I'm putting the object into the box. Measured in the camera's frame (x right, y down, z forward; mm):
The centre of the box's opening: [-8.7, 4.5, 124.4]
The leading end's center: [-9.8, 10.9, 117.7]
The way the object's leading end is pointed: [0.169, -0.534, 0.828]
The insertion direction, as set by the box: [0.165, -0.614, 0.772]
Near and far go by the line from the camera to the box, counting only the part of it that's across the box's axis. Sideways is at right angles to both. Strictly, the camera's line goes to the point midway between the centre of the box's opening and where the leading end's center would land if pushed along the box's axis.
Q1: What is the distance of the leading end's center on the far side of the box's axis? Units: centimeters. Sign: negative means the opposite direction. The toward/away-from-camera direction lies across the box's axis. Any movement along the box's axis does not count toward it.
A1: 0.07
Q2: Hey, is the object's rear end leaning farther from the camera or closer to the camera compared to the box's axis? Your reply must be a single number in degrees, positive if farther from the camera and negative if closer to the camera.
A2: -5
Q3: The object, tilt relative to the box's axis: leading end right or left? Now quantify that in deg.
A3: 2° right
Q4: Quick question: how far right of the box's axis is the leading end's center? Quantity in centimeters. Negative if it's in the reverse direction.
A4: 0.07
